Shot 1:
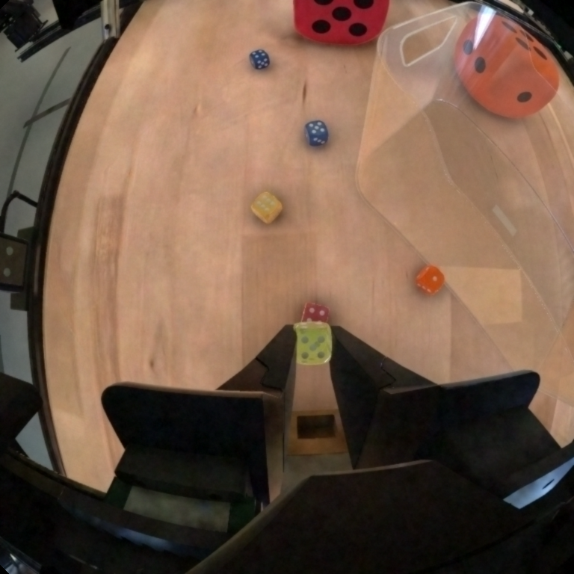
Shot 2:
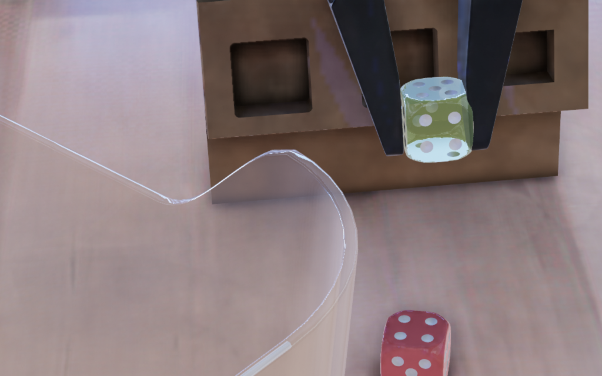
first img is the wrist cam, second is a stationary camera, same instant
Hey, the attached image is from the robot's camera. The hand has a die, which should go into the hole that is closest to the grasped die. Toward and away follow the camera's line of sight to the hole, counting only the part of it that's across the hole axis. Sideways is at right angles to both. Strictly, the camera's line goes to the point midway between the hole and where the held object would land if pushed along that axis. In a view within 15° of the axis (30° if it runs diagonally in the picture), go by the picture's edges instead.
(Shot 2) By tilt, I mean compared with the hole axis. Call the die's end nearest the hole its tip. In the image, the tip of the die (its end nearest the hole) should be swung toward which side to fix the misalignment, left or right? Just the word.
left
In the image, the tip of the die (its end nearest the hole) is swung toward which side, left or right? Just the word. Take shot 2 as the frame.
right
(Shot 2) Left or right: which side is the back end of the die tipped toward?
Left
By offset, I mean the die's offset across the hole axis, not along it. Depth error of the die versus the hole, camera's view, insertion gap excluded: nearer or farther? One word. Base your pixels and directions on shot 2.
nearer
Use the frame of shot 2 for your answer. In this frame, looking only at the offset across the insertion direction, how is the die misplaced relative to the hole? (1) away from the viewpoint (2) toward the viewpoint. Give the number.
2
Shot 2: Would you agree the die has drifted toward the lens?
Yes
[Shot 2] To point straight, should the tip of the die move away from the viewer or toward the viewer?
away
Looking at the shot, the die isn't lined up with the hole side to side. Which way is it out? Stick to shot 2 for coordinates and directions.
Right
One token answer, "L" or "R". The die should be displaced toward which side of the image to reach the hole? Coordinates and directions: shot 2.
L
